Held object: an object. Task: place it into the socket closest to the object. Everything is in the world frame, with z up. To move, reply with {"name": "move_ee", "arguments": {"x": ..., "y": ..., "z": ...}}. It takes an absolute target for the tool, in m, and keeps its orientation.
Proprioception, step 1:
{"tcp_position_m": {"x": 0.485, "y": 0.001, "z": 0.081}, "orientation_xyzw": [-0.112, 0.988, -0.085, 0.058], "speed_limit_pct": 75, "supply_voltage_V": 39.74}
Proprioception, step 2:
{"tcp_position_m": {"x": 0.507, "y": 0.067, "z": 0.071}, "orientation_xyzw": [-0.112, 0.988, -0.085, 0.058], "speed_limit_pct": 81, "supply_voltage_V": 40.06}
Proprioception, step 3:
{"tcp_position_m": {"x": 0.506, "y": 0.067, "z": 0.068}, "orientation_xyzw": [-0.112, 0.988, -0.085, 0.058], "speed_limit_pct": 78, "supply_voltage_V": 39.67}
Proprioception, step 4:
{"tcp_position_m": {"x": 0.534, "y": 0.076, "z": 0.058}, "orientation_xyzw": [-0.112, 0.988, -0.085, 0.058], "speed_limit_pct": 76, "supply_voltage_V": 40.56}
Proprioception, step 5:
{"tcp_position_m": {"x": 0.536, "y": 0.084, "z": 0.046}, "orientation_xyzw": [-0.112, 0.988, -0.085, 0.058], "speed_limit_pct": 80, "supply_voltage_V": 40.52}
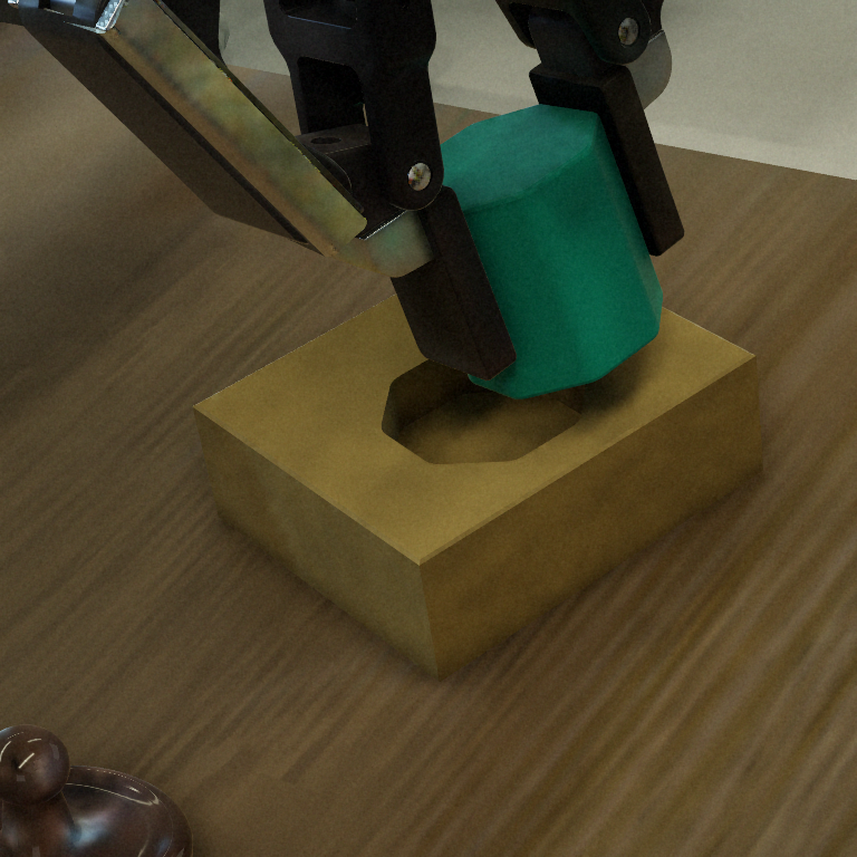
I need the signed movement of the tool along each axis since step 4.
{"x": 0.002, "y": 0.008, "z": -0.012}

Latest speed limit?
80%

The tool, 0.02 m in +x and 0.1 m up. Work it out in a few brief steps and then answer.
Now at {"x": 0.536, "y": 0.084, "z": 0.046}
Move by {"x": 0.020, "y": 0.000, "z": 0.100}
x: 0.536 + 0.020 = 0.556
y: 0.084 + 0.000 = 0.084
z: 0.046 + 0.100 = 0.146
=> {"name": "move_ee", "arguments": {"x": 0.556, "y": 0.084, "z": 0.146}}
